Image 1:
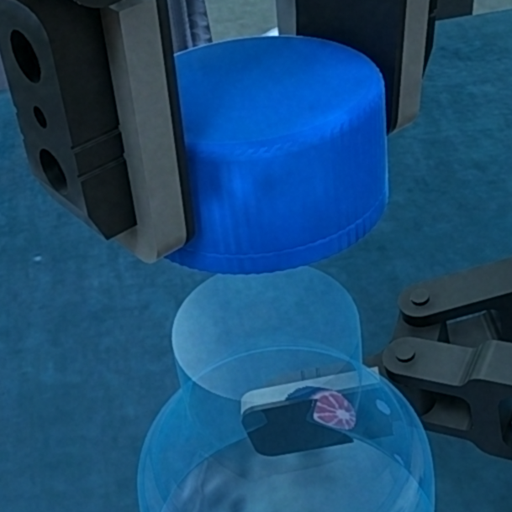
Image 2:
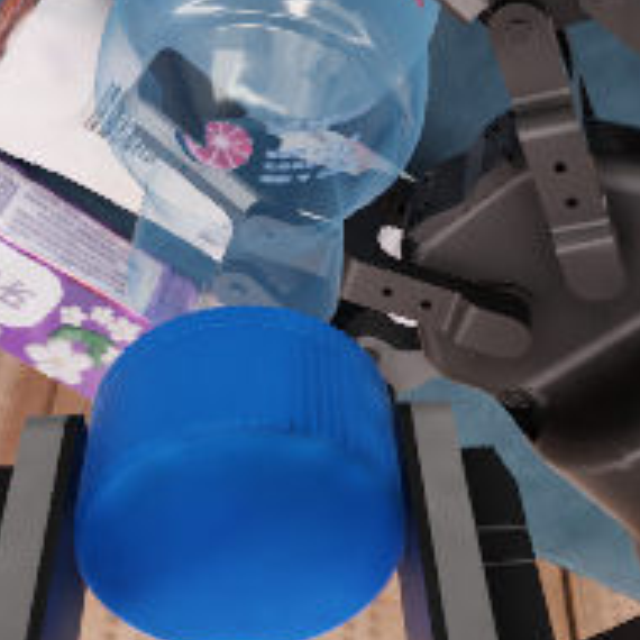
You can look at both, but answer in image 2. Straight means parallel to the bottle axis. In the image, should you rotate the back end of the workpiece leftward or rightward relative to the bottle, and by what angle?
Leftward, 4°
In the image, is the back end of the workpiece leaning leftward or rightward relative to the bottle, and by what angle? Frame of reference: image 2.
Rightward, 4°
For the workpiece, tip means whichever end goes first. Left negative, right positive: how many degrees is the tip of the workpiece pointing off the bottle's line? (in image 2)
-4°
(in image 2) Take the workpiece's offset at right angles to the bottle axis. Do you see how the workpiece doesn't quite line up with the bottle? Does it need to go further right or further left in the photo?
It needs to go further left.
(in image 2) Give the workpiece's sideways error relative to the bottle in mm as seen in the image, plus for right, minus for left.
+4 mm
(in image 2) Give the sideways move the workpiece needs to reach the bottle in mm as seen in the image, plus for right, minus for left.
-4 mm
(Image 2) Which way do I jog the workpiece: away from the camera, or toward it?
away
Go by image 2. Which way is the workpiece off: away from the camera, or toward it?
toward
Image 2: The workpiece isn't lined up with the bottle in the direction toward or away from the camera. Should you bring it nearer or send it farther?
Farther
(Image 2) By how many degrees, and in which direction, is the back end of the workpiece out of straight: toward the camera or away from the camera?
9°, toward the camera
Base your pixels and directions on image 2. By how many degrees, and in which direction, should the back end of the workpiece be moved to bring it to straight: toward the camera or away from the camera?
9°, away from the camera
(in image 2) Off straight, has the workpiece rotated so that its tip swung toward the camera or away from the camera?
Away from the camera
